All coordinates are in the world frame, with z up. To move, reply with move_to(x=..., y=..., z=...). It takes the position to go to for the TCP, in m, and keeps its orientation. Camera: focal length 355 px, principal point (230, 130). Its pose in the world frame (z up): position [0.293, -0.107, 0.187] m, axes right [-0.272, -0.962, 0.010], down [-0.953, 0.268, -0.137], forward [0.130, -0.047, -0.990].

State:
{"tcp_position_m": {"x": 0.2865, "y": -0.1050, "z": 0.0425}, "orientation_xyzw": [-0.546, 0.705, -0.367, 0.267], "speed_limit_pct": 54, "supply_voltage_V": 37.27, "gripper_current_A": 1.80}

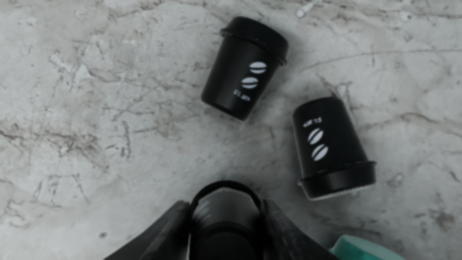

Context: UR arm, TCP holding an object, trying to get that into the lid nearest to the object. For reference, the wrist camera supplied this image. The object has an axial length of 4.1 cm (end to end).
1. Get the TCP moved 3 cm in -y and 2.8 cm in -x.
move_to(x=0.2585, y=-0.1350, z=0.0425)
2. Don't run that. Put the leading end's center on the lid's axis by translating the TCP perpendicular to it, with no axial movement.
move_to(x=0.2861, y=-0.1045, z=0.0425)
